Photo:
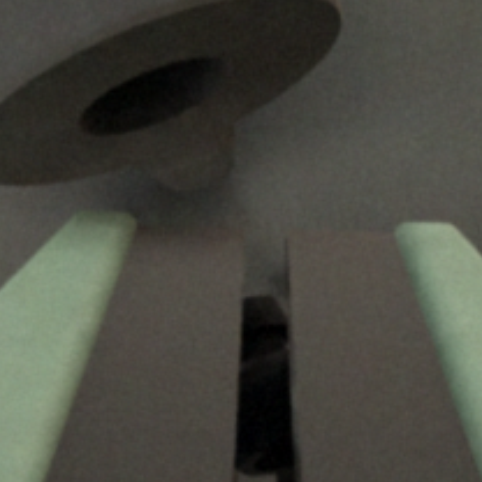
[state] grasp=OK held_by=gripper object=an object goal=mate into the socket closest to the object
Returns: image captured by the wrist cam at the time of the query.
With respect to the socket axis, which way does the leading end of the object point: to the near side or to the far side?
far side

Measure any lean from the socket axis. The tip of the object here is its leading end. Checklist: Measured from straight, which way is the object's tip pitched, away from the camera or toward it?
The tip is pitched 13.2° away from the camera.

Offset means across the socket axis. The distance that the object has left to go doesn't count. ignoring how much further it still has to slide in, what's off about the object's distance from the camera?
it's too close

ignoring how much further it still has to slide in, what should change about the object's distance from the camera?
make it farther

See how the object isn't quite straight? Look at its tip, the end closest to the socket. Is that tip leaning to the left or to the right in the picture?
Right

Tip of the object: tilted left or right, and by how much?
Right by 3.0°
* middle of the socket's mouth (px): (155, 97)
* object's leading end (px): (242, 306)
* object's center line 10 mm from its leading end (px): (286, 435)
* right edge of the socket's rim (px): (232, 66)
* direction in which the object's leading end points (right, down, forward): [-0.31, -0.91, 0.28]
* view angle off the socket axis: 72.1 degrees
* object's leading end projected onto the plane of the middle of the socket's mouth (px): (155, 90)
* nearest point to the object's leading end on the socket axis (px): (241, 311)
